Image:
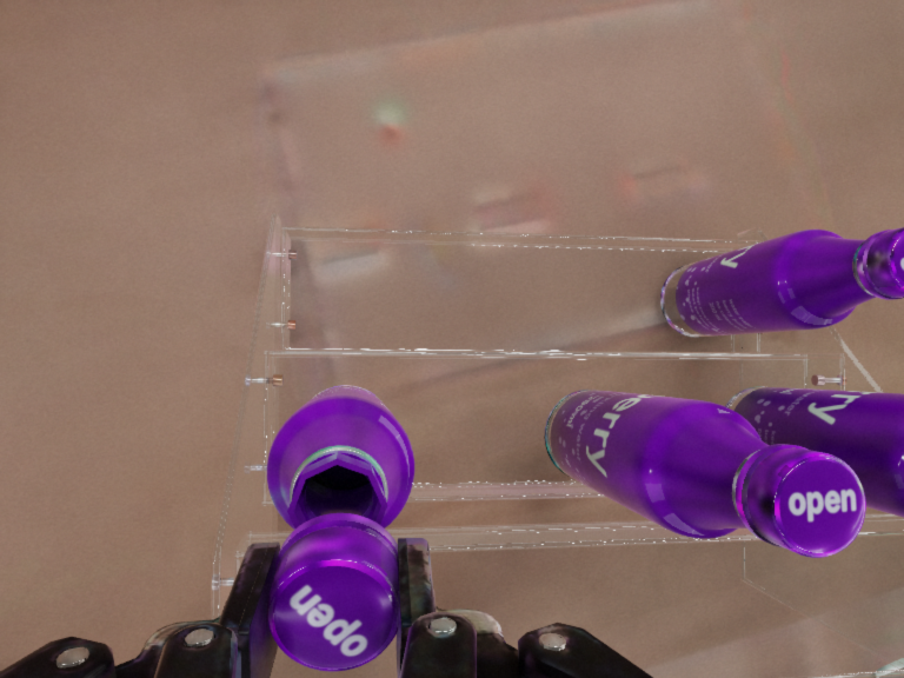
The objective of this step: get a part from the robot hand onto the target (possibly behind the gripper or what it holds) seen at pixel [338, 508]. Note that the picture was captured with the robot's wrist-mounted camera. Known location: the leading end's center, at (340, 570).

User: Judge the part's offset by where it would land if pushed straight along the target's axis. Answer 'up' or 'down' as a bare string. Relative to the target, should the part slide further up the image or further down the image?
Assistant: up
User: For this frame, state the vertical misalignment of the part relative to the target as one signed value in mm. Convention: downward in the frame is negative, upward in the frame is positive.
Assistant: -12.2 mm
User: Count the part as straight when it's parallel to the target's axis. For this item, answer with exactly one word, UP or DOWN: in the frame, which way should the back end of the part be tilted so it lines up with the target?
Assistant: UP
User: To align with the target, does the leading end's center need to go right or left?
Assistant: left
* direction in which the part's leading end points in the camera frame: [-0.08, -0.25, 0.96]
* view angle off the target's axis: 12°
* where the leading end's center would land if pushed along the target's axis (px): (340, 558)
